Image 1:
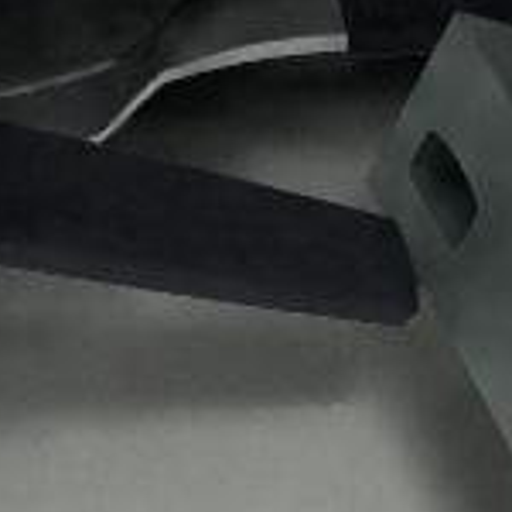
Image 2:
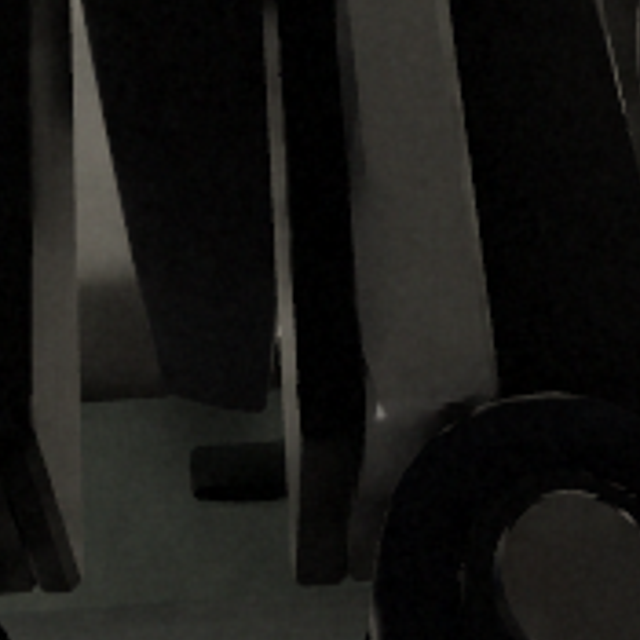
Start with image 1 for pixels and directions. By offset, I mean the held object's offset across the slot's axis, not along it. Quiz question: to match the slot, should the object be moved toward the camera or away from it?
Toward it
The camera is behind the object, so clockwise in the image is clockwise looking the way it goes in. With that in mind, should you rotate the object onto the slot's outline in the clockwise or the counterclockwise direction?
Rotate it in the counterclockwise direction.
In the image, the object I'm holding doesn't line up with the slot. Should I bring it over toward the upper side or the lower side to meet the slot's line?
upper
